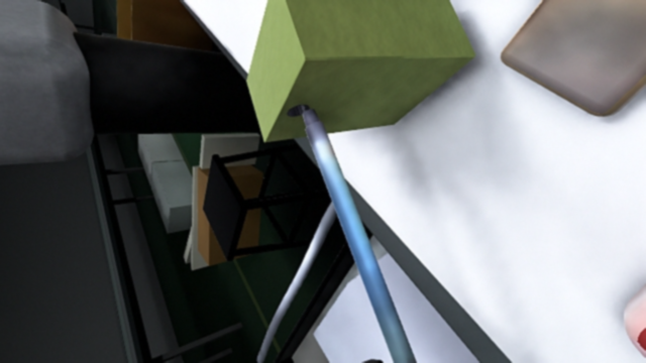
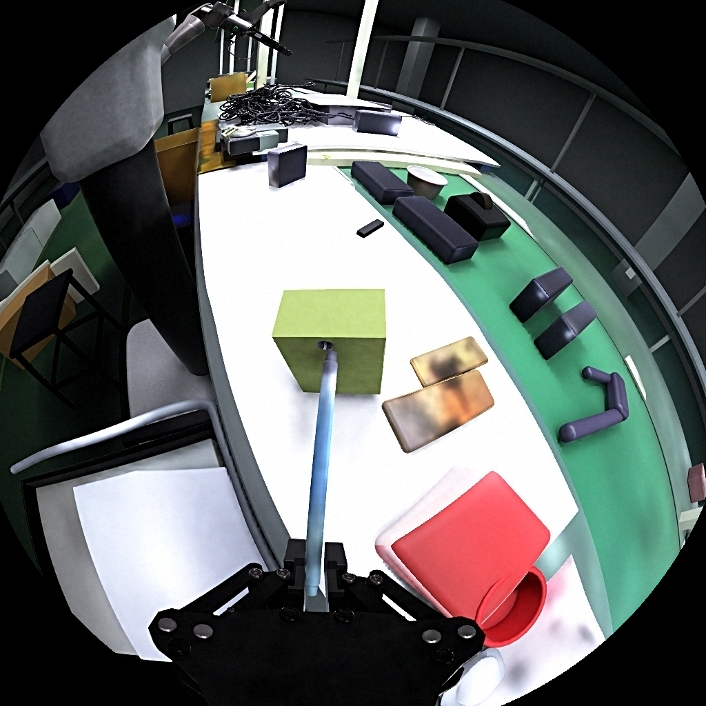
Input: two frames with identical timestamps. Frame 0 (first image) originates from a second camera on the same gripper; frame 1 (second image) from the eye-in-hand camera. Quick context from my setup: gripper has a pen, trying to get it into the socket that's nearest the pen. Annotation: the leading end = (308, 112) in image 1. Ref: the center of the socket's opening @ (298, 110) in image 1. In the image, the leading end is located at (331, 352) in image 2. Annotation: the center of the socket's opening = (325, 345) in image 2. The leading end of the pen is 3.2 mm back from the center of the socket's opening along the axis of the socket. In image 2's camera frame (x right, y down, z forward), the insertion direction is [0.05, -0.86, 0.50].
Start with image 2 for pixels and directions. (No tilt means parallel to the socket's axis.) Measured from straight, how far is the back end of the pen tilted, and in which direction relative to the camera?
3.7°, away from the camera

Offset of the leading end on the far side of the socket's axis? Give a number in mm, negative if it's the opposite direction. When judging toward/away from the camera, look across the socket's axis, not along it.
2

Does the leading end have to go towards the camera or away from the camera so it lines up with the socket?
towards
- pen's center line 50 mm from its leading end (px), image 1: (352, 225)
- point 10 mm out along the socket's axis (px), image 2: (323, 361)
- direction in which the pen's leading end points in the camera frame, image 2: [0.07, -0.89, 0.45]
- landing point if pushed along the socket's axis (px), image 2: (332, 347)
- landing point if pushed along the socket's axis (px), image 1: (306, 105)
